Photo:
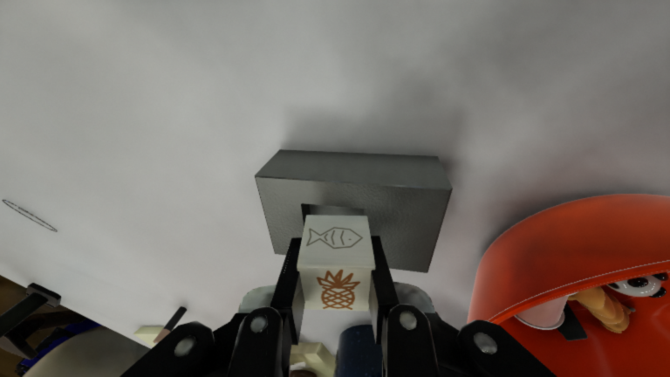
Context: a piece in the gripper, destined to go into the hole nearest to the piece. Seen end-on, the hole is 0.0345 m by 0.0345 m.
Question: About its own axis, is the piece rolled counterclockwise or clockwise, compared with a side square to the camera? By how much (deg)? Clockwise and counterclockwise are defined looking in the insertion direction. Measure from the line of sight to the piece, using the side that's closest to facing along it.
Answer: 0°

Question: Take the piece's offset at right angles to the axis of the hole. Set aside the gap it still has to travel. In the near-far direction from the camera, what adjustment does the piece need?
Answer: Move it farther from the camera.

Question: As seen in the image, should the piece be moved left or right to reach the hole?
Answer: Left

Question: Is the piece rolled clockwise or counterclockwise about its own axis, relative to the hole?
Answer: Clockwise

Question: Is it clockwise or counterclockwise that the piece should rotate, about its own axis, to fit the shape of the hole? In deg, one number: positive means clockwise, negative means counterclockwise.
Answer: -2

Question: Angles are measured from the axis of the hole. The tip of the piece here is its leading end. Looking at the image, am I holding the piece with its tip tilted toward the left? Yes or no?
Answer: Yes

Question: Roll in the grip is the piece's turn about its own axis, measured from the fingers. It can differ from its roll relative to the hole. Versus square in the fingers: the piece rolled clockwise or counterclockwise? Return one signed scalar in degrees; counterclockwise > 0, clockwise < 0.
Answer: -1
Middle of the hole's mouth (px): [332, 230]
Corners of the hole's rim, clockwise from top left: [300, 203], [364, 208], [362, 254], [306, 247]
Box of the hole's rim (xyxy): [300, 203, 364, 254]
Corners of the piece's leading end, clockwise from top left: [305, 214], [367, 215], [363, 257], [309, 256]
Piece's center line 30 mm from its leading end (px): [335, 289]
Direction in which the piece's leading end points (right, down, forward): [0.01, -0.54, 0.84]
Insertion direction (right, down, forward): [0.18, -0.54, 0.82]
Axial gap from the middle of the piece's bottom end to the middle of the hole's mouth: 9.4 mm
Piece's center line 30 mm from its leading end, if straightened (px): [323, 288]
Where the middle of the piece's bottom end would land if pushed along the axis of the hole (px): [339, 225]
